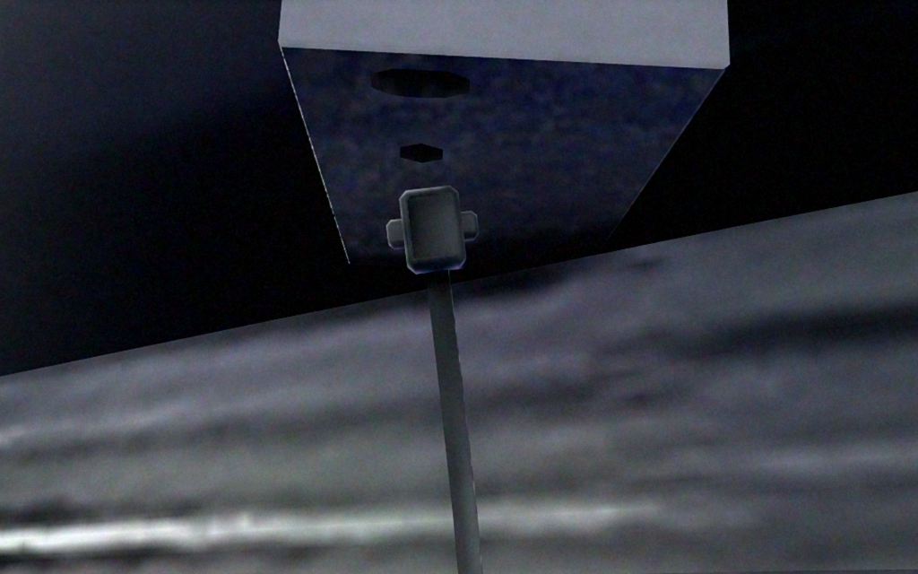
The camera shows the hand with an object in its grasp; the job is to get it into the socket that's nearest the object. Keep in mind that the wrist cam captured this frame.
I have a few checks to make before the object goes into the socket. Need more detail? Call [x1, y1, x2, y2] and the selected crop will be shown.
[210, 0, 770, 560]
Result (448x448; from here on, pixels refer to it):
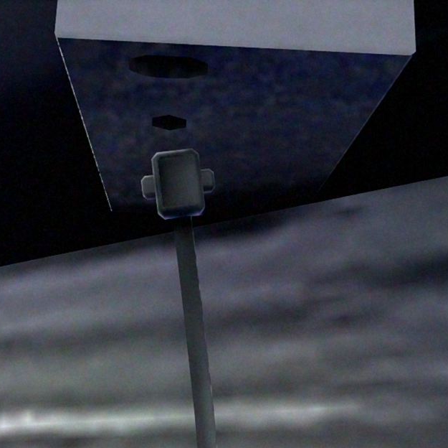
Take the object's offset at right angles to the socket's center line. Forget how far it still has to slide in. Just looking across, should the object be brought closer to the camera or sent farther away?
farther away
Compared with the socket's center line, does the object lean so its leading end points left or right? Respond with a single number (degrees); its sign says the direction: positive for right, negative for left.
-7
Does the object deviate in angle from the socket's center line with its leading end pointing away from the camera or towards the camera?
towards
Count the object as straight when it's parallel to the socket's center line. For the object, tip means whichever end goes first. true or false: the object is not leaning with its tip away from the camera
true
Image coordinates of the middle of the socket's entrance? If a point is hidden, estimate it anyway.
(168, 67)
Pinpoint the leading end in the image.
(174, 152)
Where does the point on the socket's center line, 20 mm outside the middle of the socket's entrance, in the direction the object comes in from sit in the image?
(162, 189)
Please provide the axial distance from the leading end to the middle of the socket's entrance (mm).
14.3 mm
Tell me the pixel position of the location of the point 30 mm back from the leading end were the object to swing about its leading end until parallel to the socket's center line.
(165, 353)
